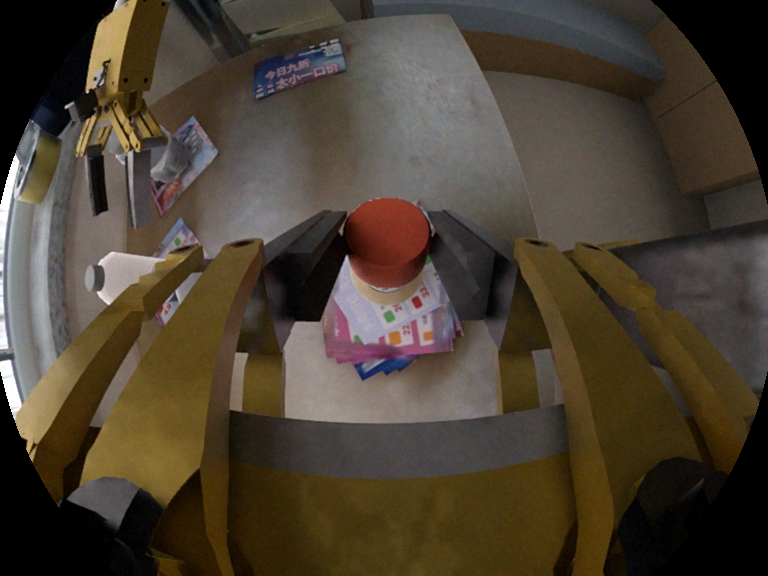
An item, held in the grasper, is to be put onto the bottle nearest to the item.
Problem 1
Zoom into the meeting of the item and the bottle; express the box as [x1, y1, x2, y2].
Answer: [300, 160, 440, 300]
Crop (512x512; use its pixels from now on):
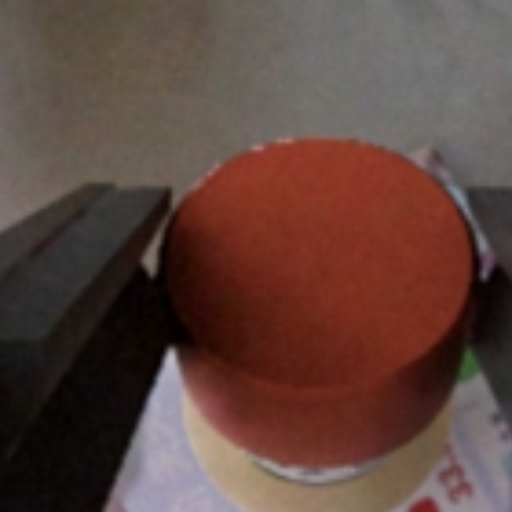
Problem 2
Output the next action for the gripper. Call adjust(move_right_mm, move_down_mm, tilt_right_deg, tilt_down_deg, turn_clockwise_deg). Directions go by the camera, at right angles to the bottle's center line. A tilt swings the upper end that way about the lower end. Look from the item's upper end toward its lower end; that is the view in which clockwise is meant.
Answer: adjust(-0.2, 2.5, 1, 22, 0)
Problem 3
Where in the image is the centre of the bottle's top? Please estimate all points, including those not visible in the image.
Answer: [318, 376]
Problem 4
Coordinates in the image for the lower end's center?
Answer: [319, 335]
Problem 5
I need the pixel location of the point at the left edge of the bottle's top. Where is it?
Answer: [212, 376]
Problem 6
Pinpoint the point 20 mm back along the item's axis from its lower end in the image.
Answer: [318, 251]
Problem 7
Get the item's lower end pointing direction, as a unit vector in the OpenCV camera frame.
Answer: [0.02, 0.39, 0.92]
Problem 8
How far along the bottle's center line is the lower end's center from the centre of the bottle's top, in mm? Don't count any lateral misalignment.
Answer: Can't tell exactly when looking along the axis: about 29 to 47 mm. A look from the side would help.
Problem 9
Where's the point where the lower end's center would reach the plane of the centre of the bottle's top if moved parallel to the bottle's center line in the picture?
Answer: [319, 361]
